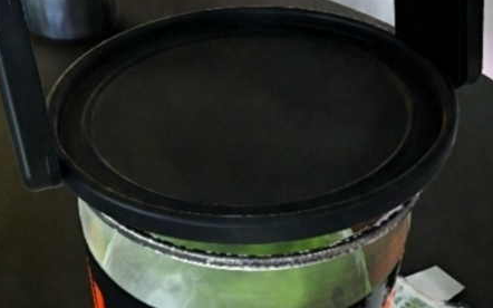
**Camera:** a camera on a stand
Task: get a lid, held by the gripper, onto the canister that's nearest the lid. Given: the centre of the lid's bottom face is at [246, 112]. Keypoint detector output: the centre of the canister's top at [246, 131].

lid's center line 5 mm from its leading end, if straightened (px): [247, 91]

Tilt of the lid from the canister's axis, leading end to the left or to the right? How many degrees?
right, 3.4 degrees
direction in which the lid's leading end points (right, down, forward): [0.06, 0.77, 0.63]

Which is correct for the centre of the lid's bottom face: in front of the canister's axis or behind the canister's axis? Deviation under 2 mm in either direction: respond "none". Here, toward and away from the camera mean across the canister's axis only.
none
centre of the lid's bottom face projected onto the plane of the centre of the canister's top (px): [246, 132]
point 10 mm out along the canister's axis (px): [248, 90]
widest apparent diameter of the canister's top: 364 px
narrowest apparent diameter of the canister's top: 216 px
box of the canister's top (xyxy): [65, 44, 429, 260]
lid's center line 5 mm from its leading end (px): [246, 91]
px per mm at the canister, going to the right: 4.8

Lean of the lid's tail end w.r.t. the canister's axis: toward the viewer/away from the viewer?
away

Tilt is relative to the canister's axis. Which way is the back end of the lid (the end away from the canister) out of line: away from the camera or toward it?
Away from the camera
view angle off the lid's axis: 58.0 degrees
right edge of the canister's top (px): [429, 138]
